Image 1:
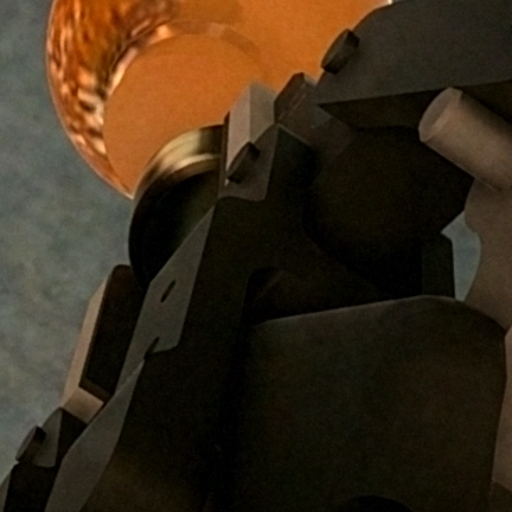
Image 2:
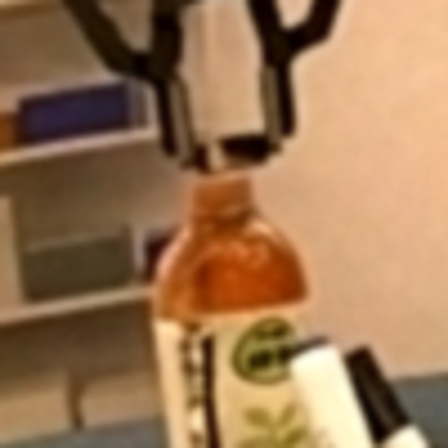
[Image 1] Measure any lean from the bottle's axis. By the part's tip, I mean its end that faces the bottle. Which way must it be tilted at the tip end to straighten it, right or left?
right
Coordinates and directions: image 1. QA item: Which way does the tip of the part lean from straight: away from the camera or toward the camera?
The tip leans 2.2° away from the camera.
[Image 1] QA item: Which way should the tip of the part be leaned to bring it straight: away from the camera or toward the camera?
The tip should be leaned 2.2° toward the camera.
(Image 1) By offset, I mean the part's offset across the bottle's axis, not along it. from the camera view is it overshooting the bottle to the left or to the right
to the right
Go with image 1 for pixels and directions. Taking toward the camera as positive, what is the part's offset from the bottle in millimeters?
-9 mm
